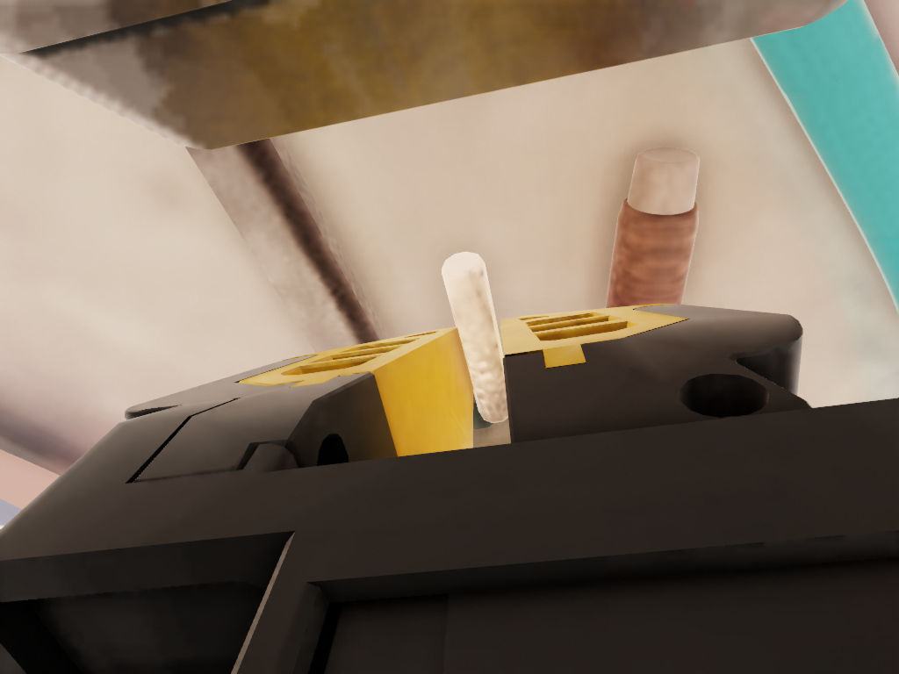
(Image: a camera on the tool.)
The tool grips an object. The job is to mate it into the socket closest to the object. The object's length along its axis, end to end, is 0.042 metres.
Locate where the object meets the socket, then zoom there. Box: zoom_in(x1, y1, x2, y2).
zoom_in(430, 290, 630, 490)
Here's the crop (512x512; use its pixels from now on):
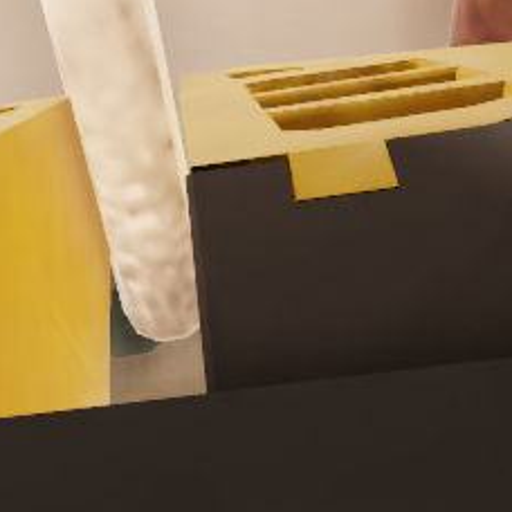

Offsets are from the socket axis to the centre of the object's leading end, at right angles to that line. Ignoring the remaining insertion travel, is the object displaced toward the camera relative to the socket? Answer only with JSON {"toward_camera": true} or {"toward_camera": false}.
{"toward_camera": true}

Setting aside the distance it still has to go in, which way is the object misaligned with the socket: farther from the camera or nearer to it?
Nearer

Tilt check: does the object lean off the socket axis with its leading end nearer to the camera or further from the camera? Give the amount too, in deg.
further, 7°

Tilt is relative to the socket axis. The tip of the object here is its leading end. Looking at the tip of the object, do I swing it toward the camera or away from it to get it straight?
Toward

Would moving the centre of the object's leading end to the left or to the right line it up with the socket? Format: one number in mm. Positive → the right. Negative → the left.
-3.7
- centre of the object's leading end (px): (170, 313)
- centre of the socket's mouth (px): (129, 319)
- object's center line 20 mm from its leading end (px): (133, 154)
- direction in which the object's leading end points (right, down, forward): [0.20, 0.73, 0.65]
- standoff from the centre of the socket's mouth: 2.5 mm
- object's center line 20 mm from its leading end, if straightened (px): (129, 135)
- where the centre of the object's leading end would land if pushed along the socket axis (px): (174, 334)
